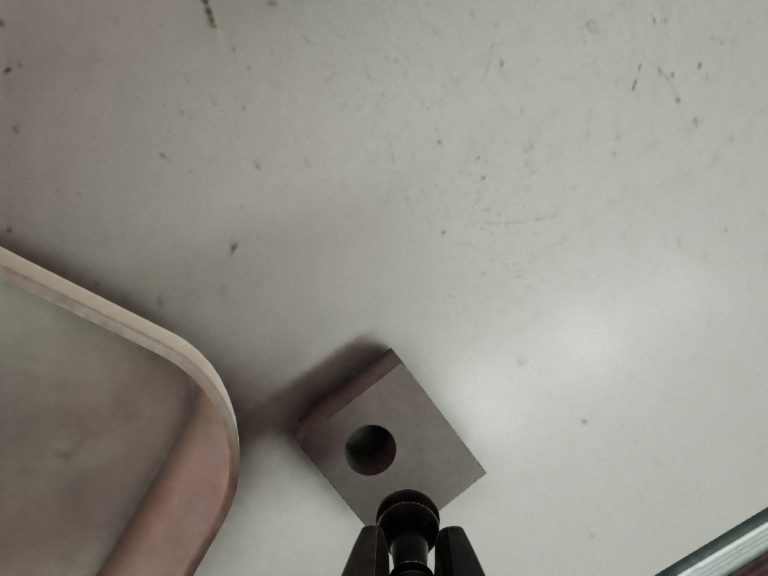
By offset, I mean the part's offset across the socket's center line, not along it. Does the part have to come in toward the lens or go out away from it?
in
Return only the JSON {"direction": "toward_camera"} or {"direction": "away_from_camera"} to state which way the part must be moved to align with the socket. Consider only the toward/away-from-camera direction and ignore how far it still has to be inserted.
{"direction": "toward_camera"}
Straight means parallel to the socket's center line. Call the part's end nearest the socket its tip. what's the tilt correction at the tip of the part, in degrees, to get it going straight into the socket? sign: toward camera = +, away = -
-8°
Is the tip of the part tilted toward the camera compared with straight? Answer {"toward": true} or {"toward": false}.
{"toward": true}
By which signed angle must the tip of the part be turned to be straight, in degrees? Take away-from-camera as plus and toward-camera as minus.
+8°
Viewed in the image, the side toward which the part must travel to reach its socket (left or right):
Left
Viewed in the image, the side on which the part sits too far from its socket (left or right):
Right
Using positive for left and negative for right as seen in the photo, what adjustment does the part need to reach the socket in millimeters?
+3.2 mm
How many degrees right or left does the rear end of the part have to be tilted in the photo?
11° right.
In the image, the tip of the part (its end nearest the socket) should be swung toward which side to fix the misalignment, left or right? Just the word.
left
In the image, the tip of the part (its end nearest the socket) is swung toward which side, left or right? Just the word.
right
